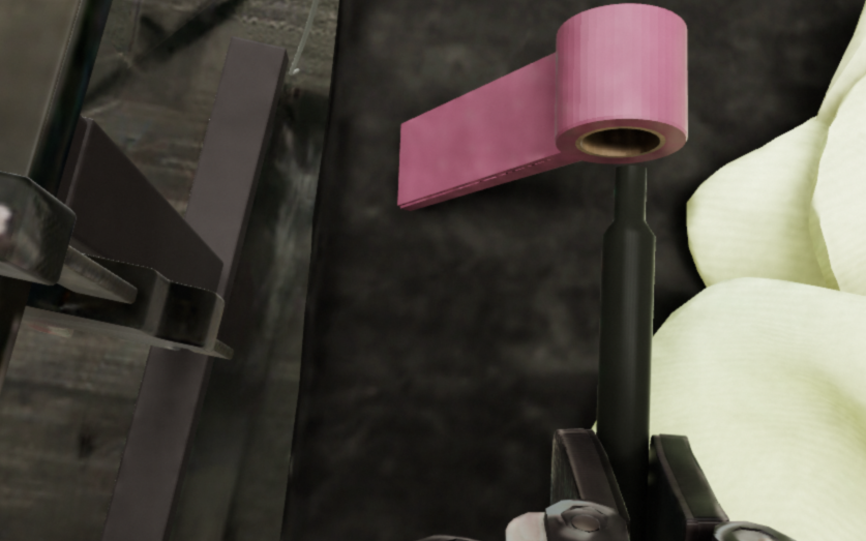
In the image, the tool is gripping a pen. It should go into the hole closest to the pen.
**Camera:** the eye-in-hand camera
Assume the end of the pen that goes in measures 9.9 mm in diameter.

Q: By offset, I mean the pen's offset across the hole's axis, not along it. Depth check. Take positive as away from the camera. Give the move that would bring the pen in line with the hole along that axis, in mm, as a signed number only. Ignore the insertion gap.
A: -1.7

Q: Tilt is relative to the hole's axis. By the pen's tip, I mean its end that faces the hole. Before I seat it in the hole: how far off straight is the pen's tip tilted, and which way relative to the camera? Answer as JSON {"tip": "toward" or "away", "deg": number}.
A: {"tip": "toward", "deg": 7.9}

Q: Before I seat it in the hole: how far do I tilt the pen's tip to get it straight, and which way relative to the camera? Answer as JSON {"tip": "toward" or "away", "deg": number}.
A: {"tip": "away", "deg": 7.9}

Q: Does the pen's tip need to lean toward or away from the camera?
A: It needs to lean away from the camera.

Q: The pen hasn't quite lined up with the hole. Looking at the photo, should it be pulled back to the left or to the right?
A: It should be pulled back to the left.
